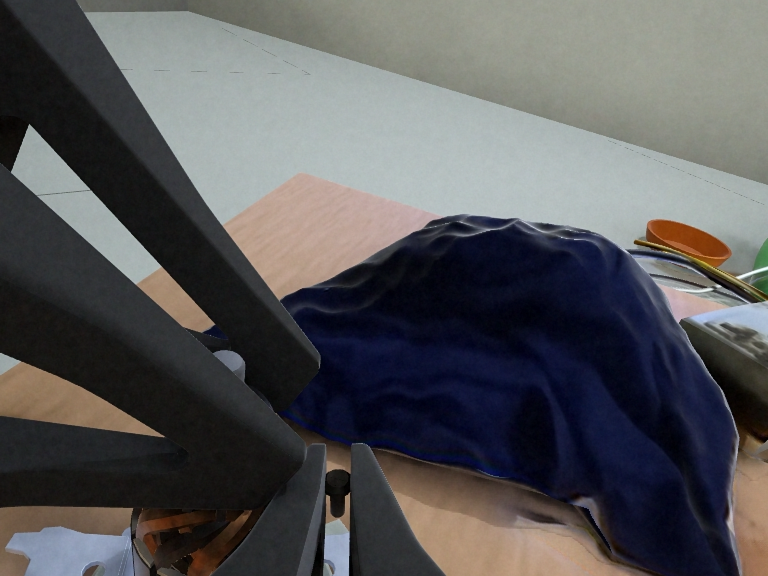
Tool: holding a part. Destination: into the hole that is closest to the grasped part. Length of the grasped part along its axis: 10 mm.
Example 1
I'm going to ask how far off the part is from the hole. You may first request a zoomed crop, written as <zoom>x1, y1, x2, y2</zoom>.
<zoom>240, 436, 380, 576</zoom>
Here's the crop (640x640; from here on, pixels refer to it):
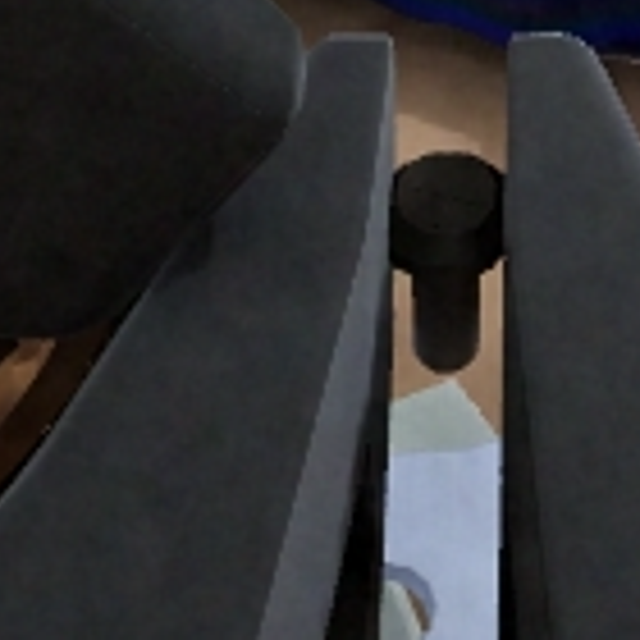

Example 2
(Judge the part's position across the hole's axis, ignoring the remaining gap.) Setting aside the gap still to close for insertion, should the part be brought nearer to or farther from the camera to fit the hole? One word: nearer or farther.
farther

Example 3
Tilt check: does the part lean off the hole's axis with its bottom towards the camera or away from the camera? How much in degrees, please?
Away, 2 degrees

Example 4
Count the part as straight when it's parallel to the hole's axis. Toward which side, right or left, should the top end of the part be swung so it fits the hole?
right

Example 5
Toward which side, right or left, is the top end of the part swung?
left

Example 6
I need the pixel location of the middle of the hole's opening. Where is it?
[388, 606]

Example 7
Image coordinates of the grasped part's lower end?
[446, 351]

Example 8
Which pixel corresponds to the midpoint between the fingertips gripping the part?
[451, 153]

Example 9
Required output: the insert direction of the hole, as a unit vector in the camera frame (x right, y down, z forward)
[-0.19, 0.83, 0.52]

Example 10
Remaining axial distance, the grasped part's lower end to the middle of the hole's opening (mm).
22.4 mm

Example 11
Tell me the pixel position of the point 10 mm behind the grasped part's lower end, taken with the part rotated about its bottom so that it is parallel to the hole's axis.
[483, 192]
